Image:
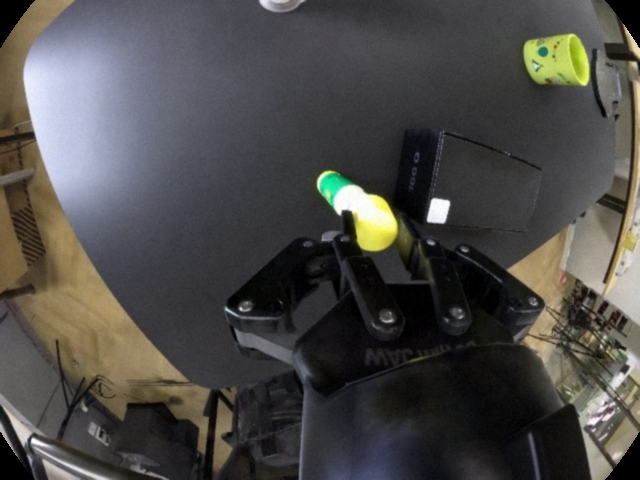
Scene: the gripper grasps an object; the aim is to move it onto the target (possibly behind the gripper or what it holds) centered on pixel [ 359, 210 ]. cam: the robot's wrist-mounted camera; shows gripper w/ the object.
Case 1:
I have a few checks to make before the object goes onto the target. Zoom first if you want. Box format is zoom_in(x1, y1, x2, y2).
zoom_in(310, 160, 410, 260)
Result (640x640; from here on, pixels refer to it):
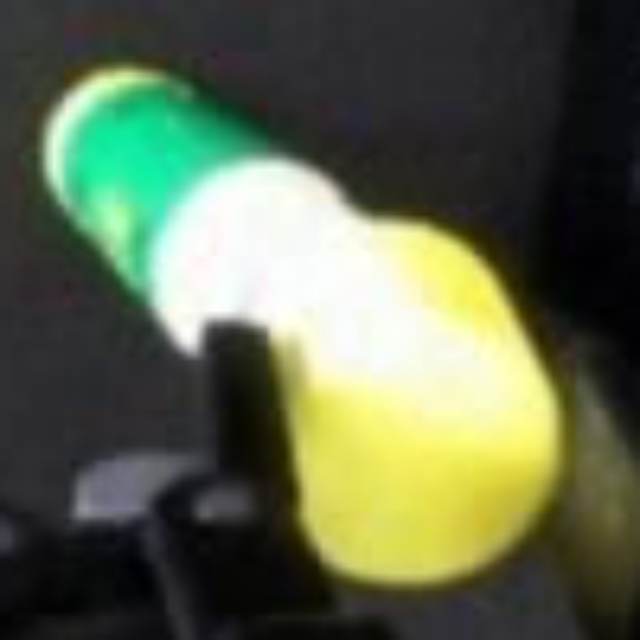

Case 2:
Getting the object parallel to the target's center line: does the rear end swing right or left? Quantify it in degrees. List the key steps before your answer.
Leading end at (381, 345)
20 mm back along its center line: (407, 422)
If it were straight, that would be at (446, 403)
The difference has a component of 36.4 px left
At about 8.74 px/mm, that's 36.4 / 8.74 = 4.2 mm
Its rear end leans asin(4.2 / 20) = 12° that way, so its leading end points right
=> Right, 12°

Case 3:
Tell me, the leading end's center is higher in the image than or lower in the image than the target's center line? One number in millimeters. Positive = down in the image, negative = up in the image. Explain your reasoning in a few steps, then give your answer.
Leading end at (381, 345), target at (319, 322)
Gap along the axis ≈ 8.0 mm
Pushed straight on, it lands at (357, 325)
Its miss has a component of 4.7 px down in the image
Scale that way ≈ 7.98 px/mm
Offset = 4.7 / 7.98 = 0.6 mm
=> 0.6

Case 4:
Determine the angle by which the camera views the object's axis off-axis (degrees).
25°

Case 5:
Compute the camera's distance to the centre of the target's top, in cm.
19.7 cm

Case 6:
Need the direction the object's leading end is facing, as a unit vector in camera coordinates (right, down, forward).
[0.03, -0.49, 0.87]

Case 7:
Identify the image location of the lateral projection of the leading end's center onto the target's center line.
(341, 342)

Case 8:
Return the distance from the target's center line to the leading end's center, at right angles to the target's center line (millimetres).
4.9 mm
